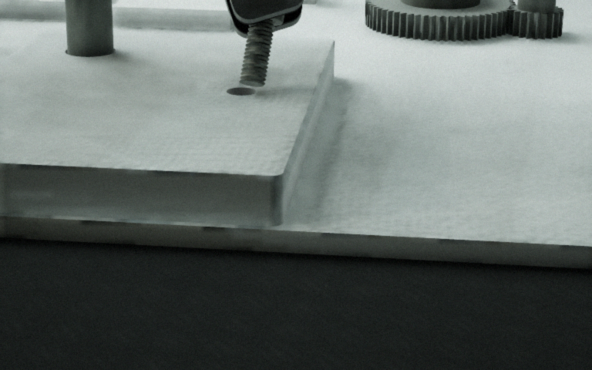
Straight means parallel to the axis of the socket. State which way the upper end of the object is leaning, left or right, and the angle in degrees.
Right, 10 degrees
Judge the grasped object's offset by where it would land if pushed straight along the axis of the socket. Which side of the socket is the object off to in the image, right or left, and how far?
Right, 3 mm
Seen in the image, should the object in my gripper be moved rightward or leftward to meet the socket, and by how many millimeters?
Leftward, 3 mm
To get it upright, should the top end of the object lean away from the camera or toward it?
toward
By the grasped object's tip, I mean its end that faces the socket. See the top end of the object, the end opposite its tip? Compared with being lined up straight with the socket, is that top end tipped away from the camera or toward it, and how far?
Away from the camera, 27 degrees.
